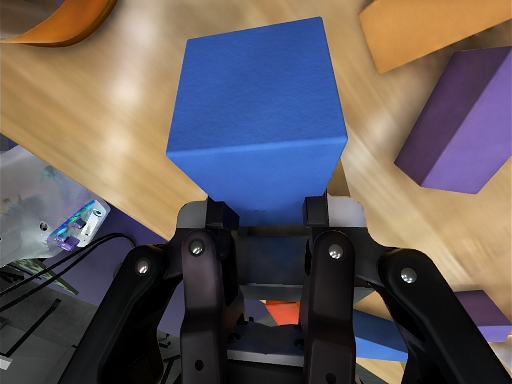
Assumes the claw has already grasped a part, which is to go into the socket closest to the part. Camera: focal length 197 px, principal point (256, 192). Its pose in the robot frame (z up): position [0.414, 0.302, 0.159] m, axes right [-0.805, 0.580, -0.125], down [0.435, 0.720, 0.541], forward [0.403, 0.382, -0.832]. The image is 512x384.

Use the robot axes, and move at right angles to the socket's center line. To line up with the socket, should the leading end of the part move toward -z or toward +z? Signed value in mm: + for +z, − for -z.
+2.1
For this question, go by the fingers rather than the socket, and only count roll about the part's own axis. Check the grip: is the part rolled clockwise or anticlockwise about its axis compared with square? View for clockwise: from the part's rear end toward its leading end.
Anticlockwise
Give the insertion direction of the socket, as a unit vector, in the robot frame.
[0.44, 0.82, -0.35]
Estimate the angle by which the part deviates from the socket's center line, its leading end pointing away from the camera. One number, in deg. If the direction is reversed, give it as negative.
+15
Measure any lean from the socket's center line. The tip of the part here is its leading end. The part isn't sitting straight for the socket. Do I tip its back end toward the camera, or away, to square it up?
Away
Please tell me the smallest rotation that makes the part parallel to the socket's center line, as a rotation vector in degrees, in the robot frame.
[14, -7, 1]
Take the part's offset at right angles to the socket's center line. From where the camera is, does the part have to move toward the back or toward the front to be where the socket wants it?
front
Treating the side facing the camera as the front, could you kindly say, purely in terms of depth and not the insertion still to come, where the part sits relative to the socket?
Behind it
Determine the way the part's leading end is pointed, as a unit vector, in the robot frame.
[0.41, 0.70, -0.59]
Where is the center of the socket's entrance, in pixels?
(275, 201)
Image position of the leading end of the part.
(272, 193)
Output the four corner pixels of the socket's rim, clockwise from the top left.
(244, 175), (309, 171), (317, 235), (236, 236)
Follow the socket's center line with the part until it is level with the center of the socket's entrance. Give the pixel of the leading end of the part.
(273, 198)
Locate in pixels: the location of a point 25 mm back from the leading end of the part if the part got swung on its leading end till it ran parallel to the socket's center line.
(267, 162)
